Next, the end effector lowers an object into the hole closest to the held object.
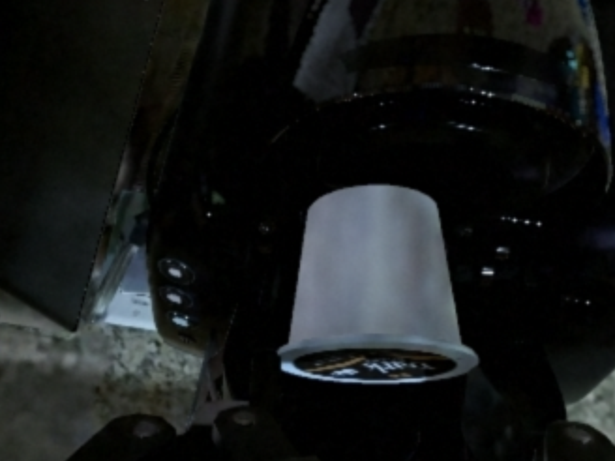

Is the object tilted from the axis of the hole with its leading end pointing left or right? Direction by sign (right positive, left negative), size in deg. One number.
-7

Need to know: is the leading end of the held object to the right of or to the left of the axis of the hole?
left

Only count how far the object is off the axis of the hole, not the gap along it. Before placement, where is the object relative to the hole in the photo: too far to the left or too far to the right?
It's too far to the left.

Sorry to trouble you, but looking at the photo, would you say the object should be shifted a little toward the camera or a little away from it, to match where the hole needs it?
away
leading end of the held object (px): (371, 214)
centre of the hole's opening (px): (426, 184)
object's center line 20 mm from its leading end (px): (372, 281)
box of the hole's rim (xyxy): [345, 142, 512, 217]
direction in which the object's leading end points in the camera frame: [0.05, -0.95, 0.32]
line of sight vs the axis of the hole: 63°
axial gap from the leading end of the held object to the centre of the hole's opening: 12.6 mm
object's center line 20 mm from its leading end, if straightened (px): (363, 281)
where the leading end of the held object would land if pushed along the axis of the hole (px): (376, 174)
